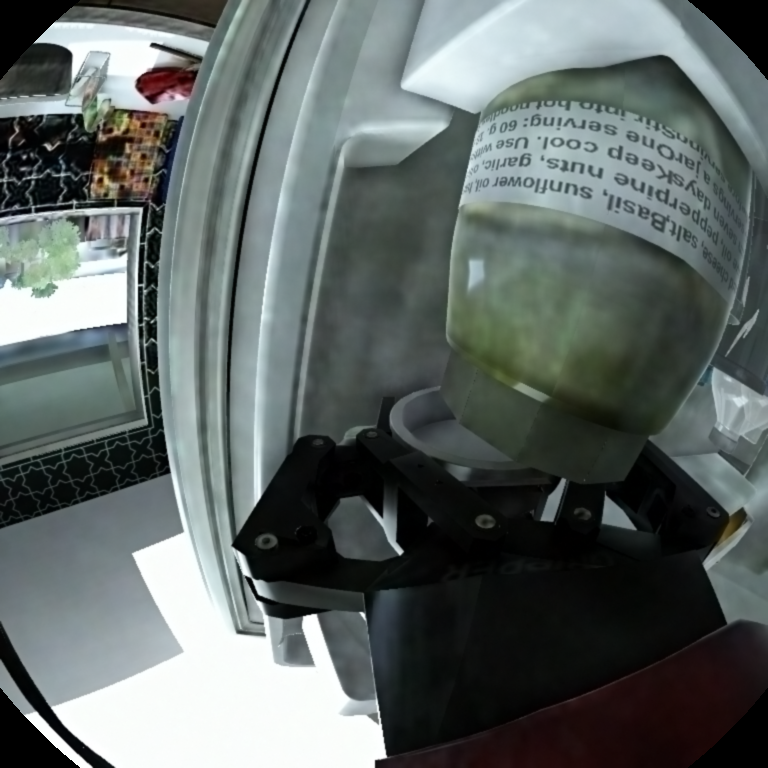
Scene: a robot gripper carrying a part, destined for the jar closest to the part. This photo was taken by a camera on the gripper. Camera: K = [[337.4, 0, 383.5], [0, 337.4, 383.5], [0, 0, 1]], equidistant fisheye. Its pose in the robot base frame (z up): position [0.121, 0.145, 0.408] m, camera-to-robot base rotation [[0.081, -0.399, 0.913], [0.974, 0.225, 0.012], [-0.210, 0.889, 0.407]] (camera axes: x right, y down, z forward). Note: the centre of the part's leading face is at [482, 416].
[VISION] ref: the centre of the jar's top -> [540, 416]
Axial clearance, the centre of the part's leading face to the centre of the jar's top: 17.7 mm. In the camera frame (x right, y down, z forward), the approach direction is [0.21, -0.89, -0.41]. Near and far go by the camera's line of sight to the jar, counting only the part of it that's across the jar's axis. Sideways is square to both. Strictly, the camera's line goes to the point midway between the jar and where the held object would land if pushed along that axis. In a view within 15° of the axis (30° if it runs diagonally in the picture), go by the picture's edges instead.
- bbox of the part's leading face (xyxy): [389, 384, 572, 469]
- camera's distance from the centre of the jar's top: 11.1 cm
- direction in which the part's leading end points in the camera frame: [0.01, -0.94, -0.34]
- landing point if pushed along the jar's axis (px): [497, 377]
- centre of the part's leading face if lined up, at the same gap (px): [519, 461]
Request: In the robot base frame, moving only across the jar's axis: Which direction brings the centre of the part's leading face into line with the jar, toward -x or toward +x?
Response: -x
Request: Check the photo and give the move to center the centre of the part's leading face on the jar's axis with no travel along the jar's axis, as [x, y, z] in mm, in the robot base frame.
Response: [-27.7, 8.7, 0.0]
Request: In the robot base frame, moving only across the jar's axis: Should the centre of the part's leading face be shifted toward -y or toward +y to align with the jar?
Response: +y
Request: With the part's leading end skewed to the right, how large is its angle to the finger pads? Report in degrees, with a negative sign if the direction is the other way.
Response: 1
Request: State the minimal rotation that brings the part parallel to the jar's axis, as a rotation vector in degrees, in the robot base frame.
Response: [12, 4, 0]
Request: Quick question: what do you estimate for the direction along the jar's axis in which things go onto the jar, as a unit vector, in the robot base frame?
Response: [0.00, 0.00, -1.00]
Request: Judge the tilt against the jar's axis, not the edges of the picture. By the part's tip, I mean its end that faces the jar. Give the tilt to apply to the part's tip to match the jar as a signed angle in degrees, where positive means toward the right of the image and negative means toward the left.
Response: +12°
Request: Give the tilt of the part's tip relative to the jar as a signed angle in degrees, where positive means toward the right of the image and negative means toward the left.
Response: -12°
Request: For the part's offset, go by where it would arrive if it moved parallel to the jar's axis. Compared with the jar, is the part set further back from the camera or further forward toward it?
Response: Further back
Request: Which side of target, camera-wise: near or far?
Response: Far.
